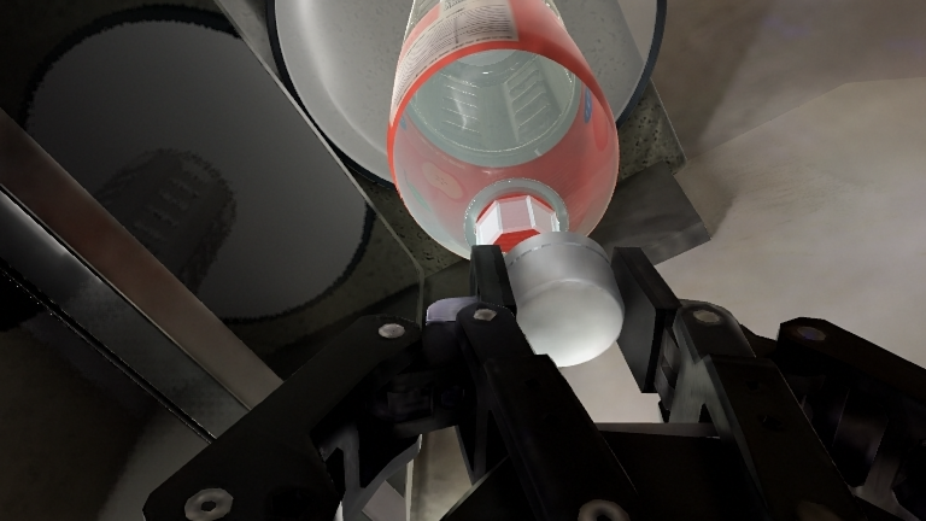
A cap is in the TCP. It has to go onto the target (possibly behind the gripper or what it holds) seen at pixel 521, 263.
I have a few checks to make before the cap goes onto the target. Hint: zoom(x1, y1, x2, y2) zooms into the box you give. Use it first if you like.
zoom(430, 160, 700, 430)
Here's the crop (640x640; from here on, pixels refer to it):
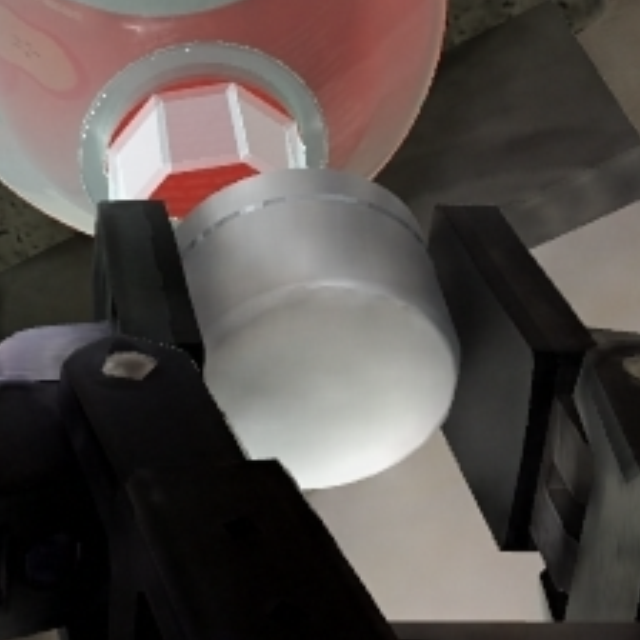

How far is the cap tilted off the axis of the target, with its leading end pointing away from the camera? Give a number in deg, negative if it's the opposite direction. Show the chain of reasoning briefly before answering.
If it were straight, the cap would be seen about 36° from end-on
It's seen about 41° from end-on
Its rear end leans 41 - 36 = 5° away from the camera, so its leading end points toward the camera
=> -5

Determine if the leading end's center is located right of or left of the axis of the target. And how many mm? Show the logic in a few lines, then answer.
Leading end at (290, 275), target at (216, 244)
Gap along the axis ≈ 7.0 mm
Pushed straight on, it lands at (282, 241)
Its miss has a component of 65.8 px right
Scale that way ≈ 8.48 px/mm
Offset = 65.8 / 8.48 = 7.8 mm
=> right, 7.8 mm

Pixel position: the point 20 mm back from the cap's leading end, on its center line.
(320, 397)

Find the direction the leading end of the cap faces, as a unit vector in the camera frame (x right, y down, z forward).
[-0.04, -0.62, 0.78]

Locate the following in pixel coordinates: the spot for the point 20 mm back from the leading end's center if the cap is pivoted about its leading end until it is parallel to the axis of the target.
(314, 386)

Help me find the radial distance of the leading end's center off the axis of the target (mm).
7.9 mm
